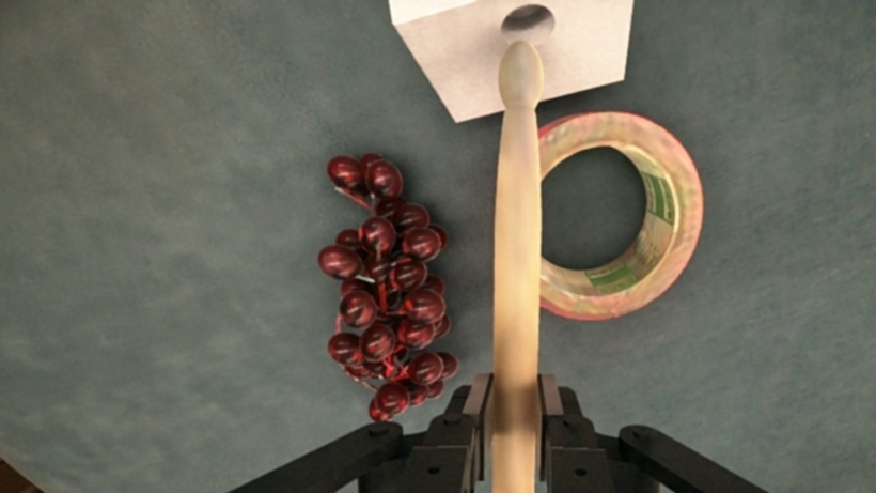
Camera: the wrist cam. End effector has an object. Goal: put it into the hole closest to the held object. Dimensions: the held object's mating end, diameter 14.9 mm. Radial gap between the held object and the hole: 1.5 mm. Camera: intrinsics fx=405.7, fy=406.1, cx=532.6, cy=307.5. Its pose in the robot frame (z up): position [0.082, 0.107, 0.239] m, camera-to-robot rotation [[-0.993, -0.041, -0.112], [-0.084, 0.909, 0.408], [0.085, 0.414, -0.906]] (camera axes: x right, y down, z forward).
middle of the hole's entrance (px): [527, 27]
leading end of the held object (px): [521, 41]
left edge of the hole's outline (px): [501, 34]
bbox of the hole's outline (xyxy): [500, 4, 555, 48]
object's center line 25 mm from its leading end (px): [519, 122]
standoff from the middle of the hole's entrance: 4.6 mm
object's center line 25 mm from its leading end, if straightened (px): [534, 112]
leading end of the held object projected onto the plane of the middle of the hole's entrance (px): [518, 28]
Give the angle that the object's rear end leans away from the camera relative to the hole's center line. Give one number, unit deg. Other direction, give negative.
13.8
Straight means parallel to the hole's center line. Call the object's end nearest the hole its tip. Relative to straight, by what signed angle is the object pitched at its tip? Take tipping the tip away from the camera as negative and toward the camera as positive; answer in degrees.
+13.8°
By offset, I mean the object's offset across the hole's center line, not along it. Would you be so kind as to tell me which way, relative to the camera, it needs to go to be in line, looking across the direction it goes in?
Away from the camera
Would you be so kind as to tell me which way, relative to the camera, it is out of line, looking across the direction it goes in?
Toward the camera
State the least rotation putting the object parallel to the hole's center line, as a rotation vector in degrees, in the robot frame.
[16, -2, 10]
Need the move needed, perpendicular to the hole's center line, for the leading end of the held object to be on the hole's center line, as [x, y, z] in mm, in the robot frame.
[-3.0, -0.5, -0.4]
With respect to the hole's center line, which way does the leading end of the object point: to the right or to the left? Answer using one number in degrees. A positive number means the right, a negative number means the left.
12.7
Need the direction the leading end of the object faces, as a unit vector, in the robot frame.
[0.04, -0.97, -0.26]
